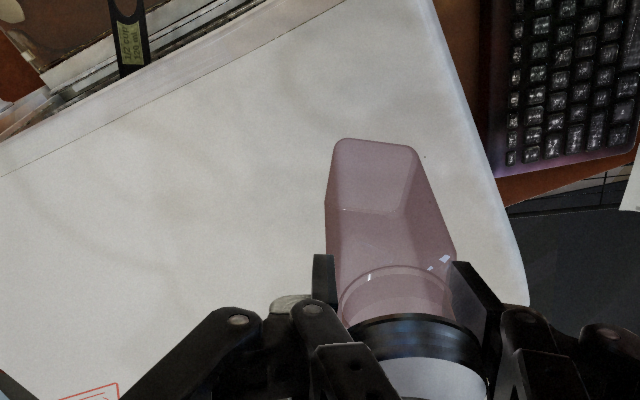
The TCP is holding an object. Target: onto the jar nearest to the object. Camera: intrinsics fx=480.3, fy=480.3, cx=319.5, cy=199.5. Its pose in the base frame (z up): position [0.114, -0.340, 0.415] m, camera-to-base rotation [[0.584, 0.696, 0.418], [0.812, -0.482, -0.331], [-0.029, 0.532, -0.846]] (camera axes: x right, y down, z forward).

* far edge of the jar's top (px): (406, 377)
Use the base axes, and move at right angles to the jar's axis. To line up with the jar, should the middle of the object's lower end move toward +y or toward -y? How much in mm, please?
-y, 3.1 mm
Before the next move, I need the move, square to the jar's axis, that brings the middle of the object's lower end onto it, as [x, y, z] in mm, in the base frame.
[7.1, -3.1, 0.0]
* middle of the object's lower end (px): (403, 356)
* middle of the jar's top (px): (401, 339)
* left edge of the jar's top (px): (343, 345)
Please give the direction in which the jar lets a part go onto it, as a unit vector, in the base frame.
[0.00, 0.00, -1.00]
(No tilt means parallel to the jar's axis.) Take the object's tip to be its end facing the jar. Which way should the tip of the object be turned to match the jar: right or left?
Left
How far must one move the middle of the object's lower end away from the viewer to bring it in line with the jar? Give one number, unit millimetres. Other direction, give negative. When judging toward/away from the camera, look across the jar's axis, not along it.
7.8
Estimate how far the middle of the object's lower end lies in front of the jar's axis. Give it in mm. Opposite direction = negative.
7.8
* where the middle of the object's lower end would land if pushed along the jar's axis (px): (398, 322)
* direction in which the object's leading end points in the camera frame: [0.03, -0.67, 0.74]
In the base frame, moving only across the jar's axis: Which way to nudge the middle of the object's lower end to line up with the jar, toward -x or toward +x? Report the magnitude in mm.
+x, 7.1 mm
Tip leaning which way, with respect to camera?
Toward the camera.
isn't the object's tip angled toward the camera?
yes
